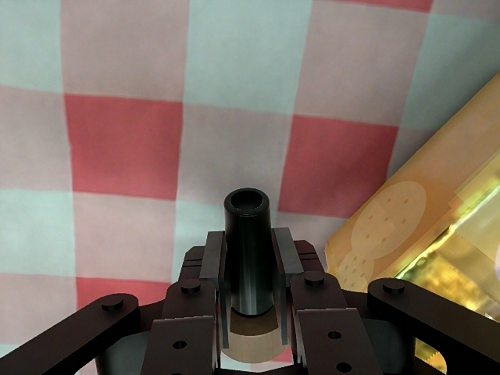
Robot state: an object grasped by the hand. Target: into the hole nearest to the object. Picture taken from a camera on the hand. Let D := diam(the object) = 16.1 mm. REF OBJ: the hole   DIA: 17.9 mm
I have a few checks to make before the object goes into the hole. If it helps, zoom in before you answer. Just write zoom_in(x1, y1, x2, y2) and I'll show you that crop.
zoom_in(130, 125, 380, 375)
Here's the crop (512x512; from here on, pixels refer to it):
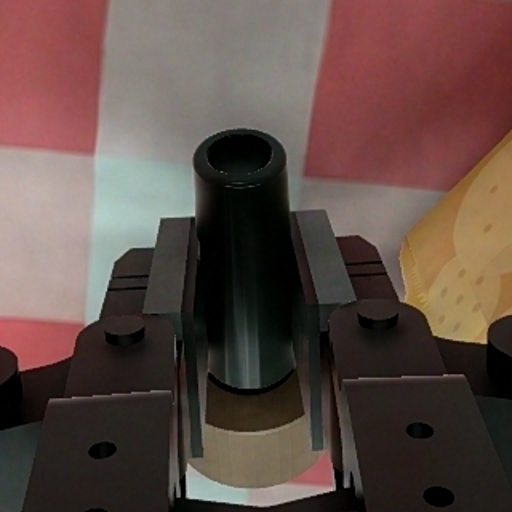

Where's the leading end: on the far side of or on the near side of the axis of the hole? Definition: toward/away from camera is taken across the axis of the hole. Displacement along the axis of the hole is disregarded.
near side

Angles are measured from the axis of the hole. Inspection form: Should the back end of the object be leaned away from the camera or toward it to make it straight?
The back end should be leaned 4° toward the camera.

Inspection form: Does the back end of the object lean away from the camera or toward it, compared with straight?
The back end leans 4° away from the camera.
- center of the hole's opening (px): (249, 352)
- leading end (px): (250, 352)
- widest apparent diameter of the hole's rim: 99 px
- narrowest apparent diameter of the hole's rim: 82 px
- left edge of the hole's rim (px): (200, 355)
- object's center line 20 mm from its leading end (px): (245, 269)
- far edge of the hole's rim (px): (246, 313)
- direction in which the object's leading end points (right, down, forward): [0.04, 0.81, 0.59]
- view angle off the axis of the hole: 36°
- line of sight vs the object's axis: 41°
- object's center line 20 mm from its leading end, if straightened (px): (245, 277)
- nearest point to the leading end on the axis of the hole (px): (247, 330)
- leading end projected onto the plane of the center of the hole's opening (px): (251, 374)
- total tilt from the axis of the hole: 4°
